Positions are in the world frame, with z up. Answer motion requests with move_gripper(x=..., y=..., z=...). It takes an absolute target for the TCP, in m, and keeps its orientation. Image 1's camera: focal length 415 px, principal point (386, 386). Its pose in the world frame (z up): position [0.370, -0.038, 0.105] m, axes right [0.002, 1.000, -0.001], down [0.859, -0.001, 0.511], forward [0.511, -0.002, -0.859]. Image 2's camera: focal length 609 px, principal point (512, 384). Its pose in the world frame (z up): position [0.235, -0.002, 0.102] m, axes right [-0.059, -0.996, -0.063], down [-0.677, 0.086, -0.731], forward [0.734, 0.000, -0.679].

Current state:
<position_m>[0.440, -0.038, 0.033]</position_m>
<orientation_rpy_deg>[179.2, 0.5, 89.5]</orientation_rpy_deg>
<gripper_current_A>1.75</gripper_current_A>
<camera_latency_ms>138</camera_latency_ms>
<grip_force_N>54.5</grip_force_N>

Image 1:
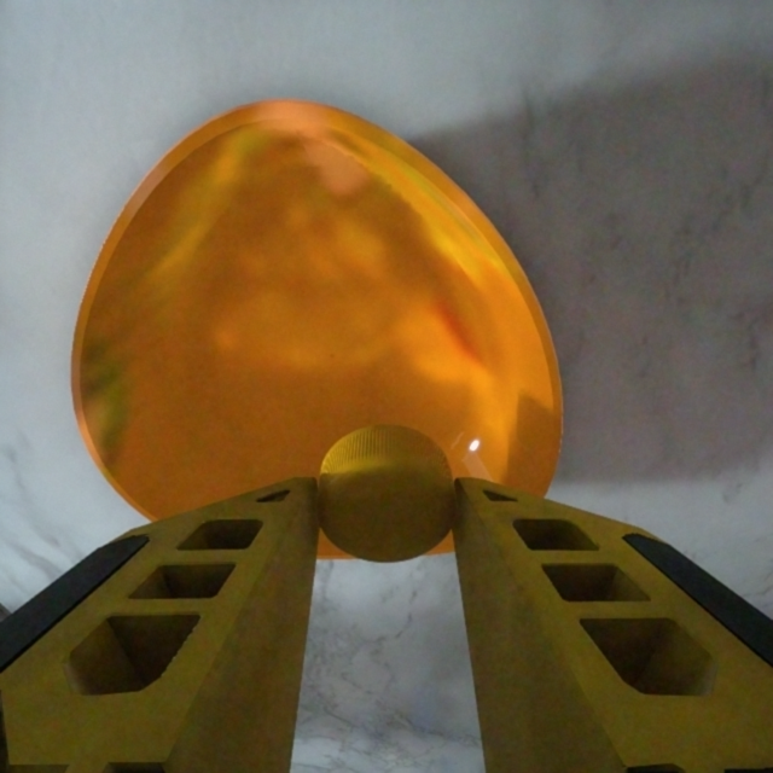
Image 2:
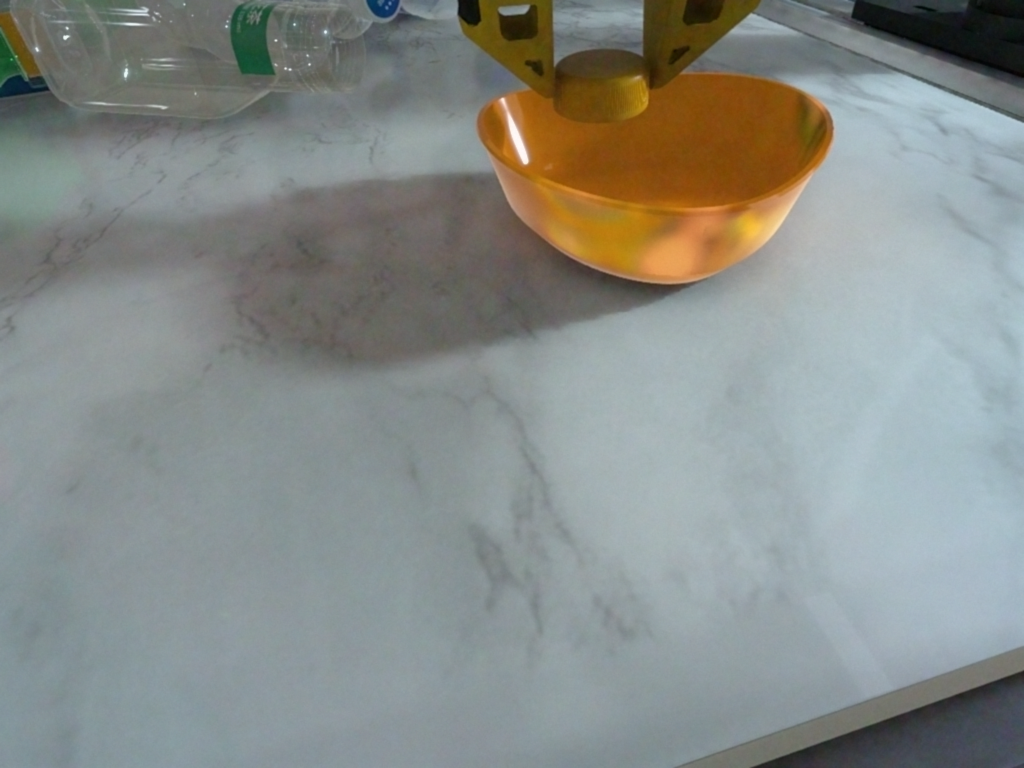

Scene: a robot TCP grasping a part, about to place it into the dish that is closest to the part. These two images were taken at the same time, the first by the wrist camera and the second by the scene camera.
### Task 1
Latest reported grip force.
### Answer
54.5 N

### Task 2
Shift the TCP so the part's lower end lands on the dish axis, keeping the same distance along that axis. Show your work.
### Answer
Now at [0.440, -0.038, 0.033]
Move by [-0.015, -0.012, 0.000]
x: 0.440 - 0.015 = 0.425
y: -0.038 - 0.012 = -0.050
z: 0.033 + 0.000 = 0.033
So: move_gripper(x=0.425, y=-0.050, z=0.033)

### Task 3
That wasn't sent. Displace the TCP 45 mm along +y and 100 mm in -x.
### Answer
move_gripper(x=0.340, y=0.007, z=0.033)
